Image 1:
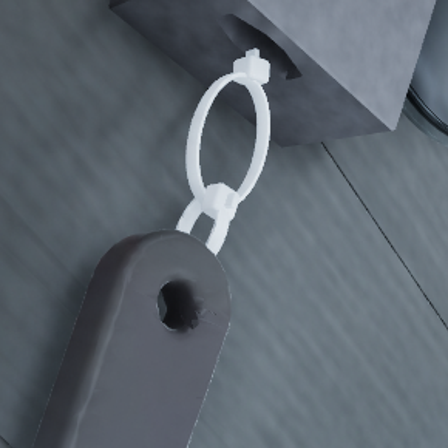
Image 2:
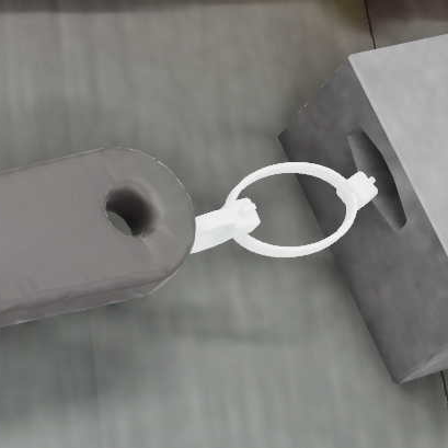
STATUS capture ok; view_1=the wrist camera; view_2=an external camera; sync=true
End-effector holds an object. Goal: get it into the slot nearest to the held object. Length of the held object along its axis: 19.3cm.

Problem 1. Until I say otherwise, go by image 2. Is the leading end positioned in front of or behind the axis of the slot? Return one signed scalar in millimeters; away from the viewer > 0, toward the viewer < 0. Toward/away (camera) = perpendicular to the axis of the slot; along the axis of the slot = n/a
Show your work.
Image 2: leading end at [374, 188], slot at [376, 178]
Image 1: leading end at [257, 53], slot at [259, 48]
Let g be the gap along the axis, d the offset away from image 2's camera, and s the offset downward in image 2
s ≈ 1.5 mm
In image 2 it looks 0.7 mm out along the axis: 0.81 g + 0.59 d = 0.7
In image 1 it looks 0.0 mm across the axis (right is positive): -0.82 d + 0.58 s = 0.0
Solving: g = 0.1 mm, d = 1.1 mm
Answer: 1.1
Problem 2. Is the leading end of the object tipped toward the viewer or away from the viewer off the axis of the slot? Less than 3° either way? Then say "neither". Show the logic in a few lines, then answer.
If it were straight, the object would be seen about 54° from end-on
It's seen about 52° from end-on
Its tail end leans 54 - 52 = 2° toward the viewer, so its leading end points away from the viewer
Answer: neither
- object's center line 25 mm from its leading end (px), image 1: [213, 186]
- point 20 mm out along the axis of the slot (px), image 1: [220, 154]
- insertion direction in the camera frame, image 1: [0.34, -0.90, 0.27]
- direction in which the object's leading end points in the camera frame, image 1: [0.31, -0.90, 0.30]
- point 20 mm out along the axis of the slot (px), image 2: [272, 204]
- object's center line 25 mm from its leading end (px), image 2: [246, 219]
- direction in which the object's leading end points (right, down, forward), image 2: [0.88, -0.19, 0.44]
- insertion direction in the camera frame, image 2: [0.89, -0.20, 0.41]
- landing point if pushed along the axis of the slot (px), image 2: [375, 187]
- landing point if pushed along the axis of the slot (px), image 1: [257, 53]
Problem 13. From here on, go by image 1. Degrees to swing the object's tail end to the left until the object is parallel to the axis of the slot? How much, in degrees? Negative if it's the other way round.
2
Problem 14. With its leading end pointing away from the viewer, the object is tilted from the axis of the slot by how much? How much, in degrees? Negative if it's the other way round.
2
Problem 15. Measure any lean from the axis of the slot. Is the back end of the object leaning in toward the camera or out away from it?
toward
